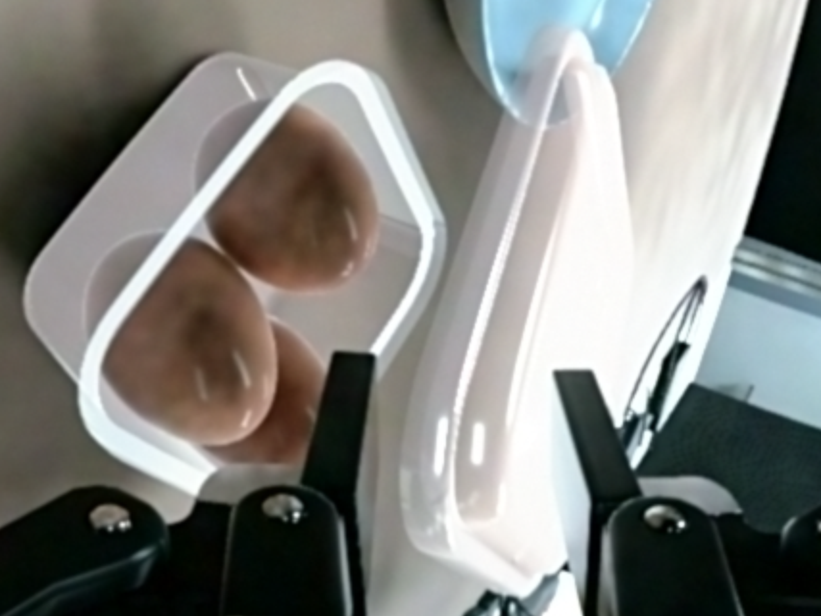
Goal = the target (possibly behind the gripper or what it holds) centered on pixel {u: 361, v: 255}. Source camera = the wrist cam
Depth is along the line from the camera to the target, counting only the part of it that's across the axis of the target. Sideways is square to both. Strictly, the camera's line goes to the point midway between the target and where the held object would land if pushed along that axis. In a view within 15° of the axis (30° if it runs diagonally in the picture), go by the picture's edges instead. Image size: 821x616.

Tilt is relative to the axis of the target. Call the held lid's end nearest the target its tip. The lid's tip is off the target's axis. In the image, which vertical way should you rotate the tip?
Up
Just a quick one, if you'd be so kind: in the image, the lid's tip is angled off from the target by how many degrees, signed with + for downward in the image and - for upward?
+14.7°
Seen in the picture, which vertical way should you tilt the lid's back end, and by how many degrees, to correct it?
Down, 14.7°
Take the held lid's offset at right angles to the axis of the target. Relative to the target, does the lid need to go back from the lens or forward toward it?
Forward toward the lens, 2 mm.
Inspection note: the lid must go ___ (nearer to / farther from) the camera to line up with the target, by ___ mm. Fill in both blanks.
Nearer to, 2 mm
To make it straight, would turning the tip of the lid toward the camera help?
No
